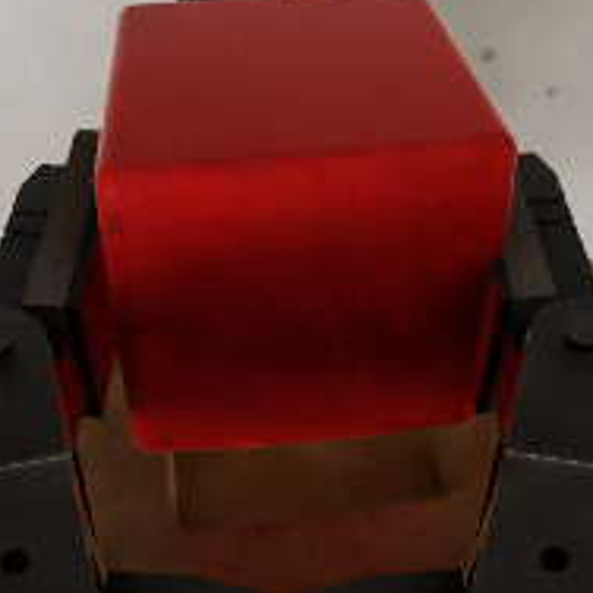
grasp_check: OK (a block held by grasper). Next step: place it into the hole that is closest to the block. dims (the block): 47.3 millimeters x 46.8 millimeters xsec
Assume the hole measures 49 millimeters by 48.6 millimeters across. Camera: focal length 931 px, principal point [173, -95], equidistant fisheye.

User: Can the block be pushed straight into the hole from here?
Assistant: No. Swing the block's tail end 4 degrees further from the camera, pivoting on its leading end. Roll it 3 degrees anticlockwise, as seen from its tail end. Shift the block 4 mm to the right. Then guide it straight in.

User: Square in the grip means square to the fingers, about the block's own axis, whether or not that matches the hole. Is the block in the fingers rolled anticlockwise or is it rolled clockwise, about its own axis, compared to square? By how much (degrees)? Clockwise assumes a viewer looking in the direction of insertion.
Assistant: 5 degrees anticlockwise
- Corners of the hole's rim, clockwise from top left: [160, 325], [421, 293], [506, 481], [170, 531]
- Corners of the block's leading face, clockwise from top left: [145, 250], [410, 229], [477, 427], [134, 458]
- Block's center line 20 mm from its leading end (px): [292, 233]
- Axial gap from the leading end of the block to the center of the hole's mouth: 15 mm
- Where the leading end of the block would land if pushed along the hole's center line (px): [293, 403]
